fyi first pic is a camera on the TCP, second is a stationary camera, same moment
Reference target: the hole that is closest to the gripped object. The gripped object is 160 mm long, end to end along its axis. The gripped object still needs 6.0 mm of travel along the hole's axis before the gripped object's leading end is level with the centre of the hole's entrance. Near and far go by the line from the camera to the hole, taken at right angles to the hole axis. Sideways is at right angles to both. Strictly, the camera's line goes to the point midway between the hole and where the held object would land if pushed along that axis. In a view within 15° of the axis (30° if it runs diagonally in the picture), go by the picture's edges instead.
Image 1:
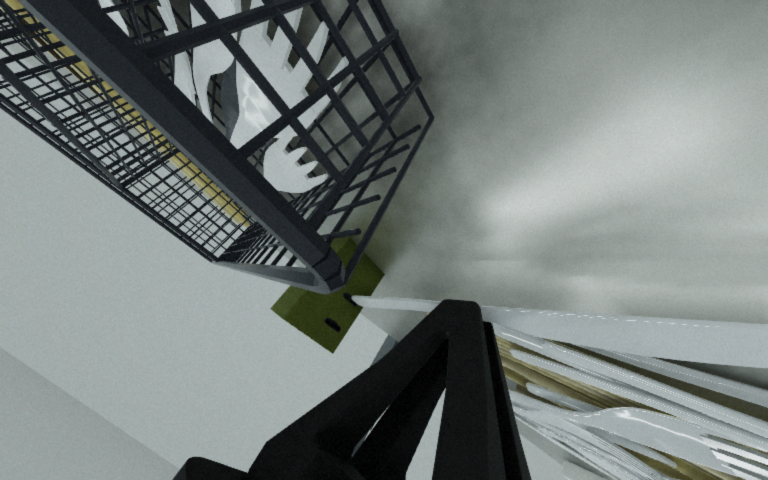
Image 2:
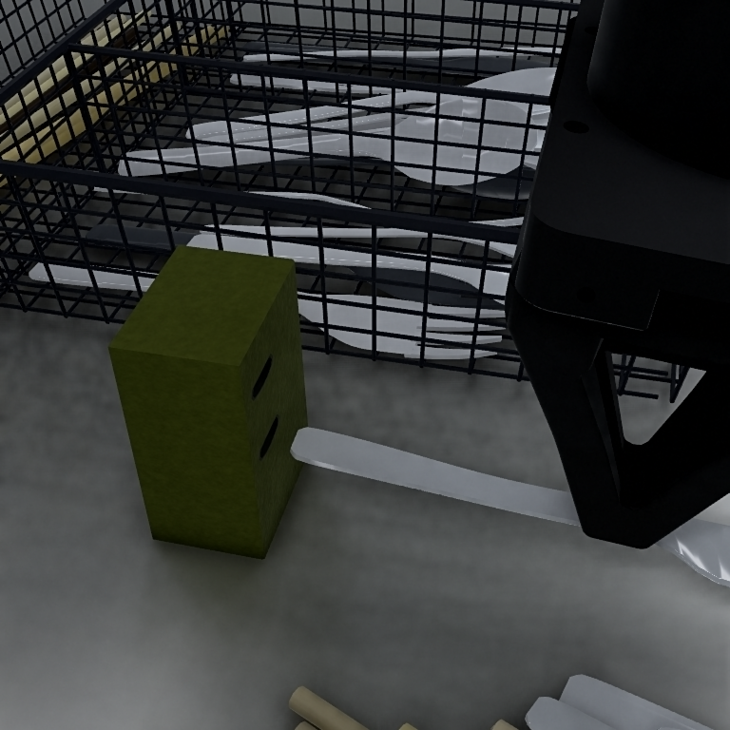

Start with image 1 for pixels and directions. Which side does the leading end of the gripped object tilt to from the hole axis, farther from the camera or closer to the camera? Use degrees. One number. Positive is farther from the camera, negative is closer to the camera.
-3

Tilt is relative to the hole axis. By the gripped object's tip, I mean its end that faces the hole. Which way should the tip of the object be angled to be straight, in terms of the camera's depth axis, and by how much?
Away from the camera, 3°

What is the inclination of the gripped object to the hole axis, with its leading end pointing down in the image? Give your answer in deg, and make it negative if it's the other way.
6

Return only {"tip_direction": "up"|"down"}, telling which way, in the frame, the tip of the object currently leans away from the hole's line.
{"tip_direction": "down"}

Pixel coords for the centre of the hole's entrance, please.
(350, 299)

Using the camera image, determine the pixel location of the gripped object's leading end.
(355, 300)

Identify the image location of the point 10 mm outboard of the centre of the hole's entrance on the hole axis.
(359, 301)

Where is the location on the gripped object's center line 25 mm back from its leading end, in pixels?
(381, 304)

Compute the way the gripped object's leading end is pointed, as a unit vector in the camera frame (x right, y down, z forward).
[-0.68, 0.12, 0.72]

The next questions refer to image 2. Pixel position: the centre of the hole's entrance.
(269, 438)

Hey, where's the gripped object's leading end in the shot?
(294, 440)

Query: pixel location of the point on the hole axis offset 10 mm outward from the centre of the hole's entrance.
(310, 445)

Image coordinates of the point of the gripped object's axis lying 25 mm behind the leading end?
(397, 466)

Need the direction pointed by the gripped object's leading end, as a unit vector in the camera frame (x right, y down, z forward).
[-0.96, -0.23, 0.14]

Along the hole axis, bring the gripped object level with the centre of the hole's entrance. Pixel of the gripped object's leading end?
(269, 436)

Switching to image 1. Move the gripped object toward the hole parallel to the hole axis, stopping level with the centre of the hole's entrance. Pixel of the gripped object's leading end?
(350, 299)

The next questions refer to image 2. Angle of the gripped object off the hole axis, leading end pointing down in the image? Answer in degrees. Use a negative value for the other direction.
-5
